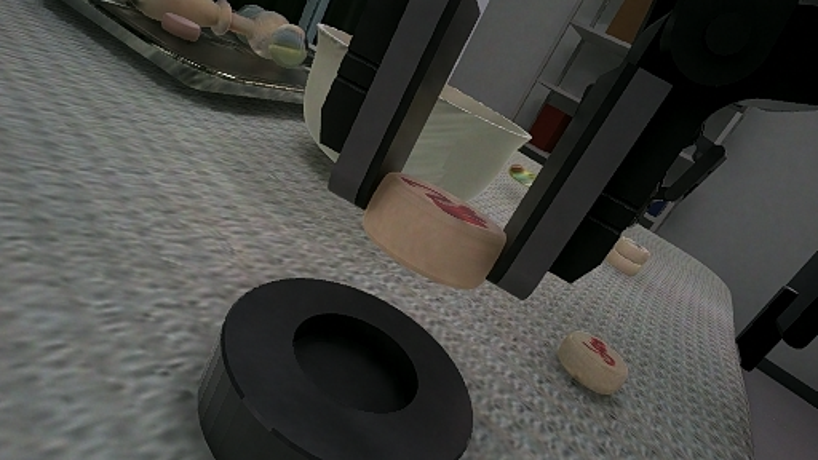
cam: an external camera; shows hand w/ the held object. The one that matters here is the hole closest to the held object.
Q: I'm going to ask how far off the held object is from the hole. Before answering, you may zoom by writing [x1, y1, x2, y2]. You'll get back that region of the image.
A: [130, 60, 530, 460]
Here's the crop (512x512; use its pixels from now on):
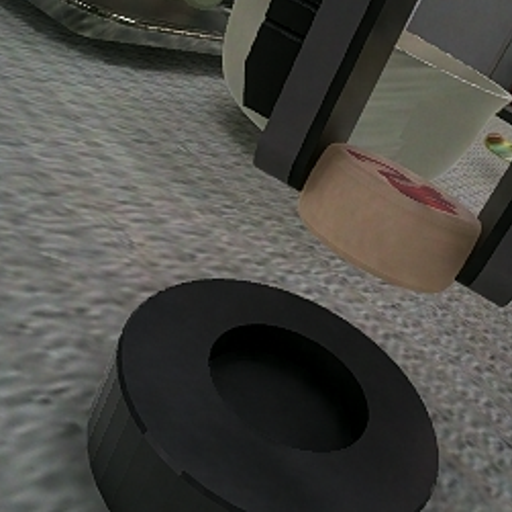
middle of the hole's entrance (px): (291, 381)
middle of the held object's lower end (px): (371, 248)
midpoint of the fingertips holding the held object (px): (410, 177)
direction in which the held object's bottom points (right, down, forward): [-0.46, 0.85, 0.24]
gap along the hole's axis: 31 mm
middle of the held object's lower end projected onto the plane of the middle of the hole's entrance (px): (281, 407)
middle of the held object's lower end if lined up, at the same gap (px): (375, 231)
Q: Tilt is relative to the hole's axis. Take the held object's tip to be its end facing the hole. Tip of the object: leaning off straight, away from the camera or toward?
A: Toward
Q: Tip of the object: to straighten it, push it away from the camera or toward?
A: Away
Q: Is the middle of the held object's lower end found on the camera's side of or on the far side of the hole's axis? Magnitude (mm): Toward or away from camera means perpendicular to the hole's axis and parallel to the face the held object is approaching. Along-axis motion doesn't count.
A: 7 mm to the camera's side
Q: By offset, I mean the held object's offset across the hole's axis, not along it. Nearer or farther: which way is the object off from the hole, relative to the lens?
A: Nearer
